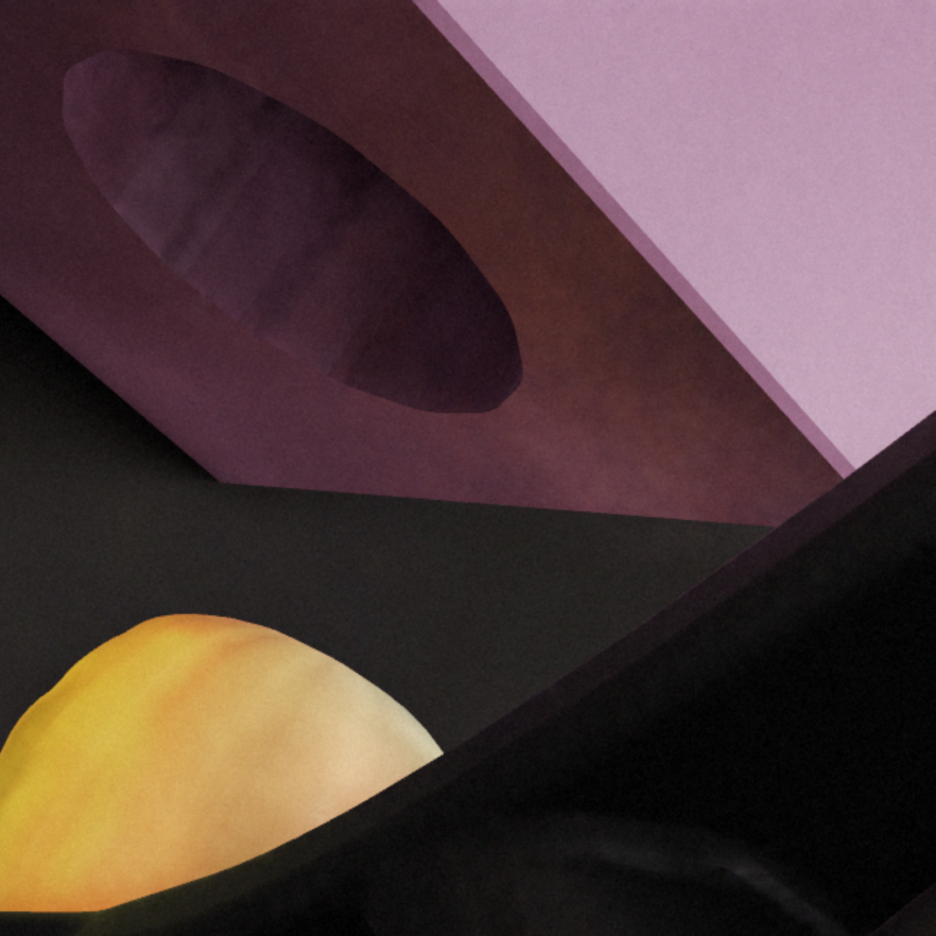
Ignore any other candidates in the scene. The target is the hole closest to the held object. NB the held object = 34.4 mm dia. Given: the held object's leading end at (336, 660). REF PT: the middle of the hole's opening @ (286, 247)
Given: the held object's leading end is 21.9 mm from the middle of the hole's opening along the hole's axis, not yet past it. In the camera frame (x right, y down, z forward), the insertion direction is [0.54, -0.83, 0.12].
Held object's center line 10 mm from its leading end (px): (263, 785)
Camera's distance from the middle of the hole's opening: 12.7 cm
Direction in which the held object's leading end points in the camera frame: [0.50, -0.86, 0.07]
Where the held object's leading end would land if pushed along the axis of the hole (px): (502, 404)
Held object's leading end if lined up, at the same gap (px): (112, 505)

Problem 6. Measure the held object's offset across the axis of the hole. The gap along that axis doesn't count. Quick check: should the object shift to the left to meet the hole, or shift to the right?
It should shift to the left.

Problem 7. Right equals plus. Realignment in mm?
-19 mm

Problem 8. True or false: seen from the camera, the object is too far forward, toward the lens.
False

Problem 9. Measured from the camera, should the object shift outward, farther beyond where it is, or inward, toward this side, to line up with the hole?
Inward

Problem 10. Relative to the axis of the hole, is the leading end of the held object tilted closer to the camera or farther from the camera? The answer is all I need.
Closer

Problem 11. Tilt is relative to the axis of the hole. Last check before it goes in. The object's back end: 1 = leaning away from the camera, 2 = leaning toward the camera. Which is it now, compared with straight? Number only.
1

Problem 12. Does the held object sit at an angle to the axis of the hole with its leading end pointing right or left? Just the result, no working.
Left
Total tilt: 4°
